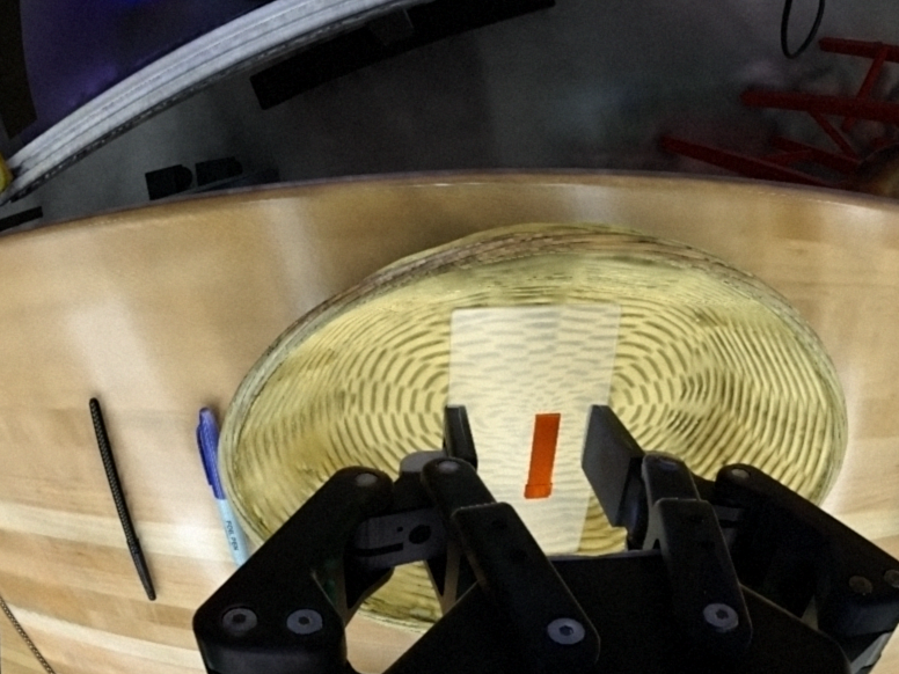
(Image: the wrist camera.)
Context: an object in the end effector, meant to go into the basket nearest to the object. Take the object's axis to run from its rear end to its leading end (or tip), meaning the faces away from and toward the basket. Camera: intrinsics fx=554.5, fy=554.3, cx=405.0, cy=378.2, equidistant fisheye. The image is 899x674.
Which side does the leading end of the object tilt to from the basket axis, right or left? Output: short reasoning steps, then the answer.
Leading end at (525, 443)
10 mm back along its center line: (532, 460)
If it were straight, that would be at (527, 461)
The difference has a component of 4.6 px right
At about 3.39 px/mm, that's 4.6 / 3.39 = 1.4 mm
Its rear end leans asin(1.4 / 10) = 8° that way, so its leading end points left
So: Left
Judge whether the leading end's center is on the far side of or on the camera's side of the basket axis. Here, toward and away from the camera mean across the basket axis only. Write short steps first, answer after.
Leading end at (525, 443), basket at (555, 495)
Gap along the axis ≈ 6.6 mm
Pushed straight in, it lands at (523, 432)
Its miss has a component of 67.8 px towards the camera
Scale that way ≈ 2.44 px/mm
Offset = 67.8 / 2.44 = 27.8 mm
So: Camera's side
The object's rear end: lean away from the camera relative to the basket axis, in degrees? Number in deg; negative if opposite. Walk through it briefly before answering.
Leading end at (525, 443)
10 mm back along its center line: (532, 460)
If it were straight, that would be at (527, 461)
The difference has a component of 0.3 px towards the camera
At about 2.77 px/mm, that's 0.3 / 2.77 = 0.1 mm
Its rear end leans asin(0.1 / 10) = 1° that way, so its leading end points away from the camera
So: -1
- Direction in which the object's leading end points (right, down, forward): [-0.02, -0.40, 0.92]
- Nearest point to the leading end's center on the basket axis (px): (557, 507)
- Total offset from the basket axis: 28.6 mm
